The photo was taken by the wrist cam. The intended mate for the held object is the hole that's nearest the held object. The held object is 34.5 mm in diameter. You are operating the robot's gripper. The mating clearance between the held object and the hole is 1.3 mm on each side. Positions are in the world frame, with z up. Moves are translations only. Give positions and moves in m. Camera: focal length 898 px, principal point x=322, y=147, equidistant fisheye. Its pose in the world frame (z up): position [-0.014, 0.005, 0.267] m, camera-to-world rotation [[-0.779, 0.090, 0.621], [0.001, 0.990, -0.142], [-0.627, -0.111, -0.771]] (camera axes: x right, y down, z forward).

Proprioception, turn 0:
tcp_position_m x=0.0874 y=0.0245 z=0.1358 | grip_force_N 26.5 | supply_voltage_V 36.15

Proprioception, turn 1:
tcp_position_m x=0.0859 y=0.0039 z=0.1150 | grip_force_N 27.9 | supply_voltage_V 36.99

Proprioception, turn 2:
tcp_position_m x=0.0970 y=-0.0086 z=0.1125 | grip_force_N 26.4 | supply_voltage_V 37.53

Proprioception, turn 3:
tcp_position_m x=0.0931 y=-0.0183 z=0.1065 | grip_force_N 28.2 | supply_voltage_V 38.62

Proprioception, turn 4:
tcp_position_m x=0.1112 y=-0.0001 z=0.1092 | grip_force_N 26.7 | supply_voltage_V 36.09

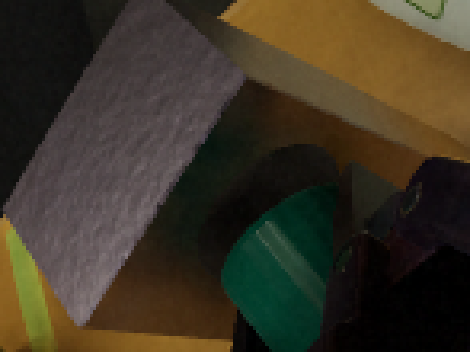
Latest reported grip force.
26.7 N
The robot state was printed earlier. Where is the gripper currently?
x=0.1112 y=-0.0001 z=0.1092
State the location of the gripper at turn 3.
x=0.0931 y=-0.0183 z=0.1065
